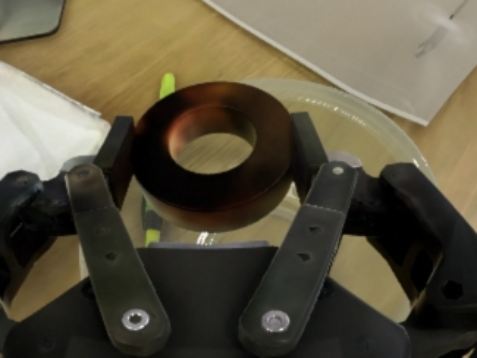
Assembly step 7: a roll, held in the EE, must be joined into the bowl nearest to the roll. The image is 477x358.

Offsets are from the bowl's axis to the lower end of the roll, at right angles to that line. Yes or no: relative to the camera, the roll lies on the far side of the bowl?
Yes
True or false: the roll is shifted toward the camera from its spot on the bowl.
False
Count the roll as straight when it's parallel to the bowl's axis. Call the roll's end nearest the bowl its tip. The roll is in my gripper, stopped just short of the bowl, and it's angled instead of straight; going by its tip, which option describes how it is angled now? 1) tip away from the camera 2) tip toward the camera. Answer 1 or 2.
2
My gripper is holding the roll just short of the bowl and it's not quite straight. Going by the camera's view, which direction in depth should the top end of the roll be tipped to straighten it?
Toward the camera
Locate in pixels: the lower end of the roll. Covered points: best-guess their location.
(216, 164)
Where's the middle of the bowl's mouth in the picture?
(268, 226)
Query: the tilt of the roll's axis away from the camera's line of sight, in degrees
36°
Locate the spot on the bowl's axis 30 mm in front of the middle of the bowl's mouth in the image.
(269, 204)
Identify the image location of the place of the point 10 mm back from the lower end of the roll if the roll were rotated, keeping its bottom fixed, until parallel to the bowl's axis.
(213, 153)
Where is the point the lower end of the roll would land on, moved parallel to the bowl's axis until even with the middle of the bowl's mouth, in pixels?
(222, 190)
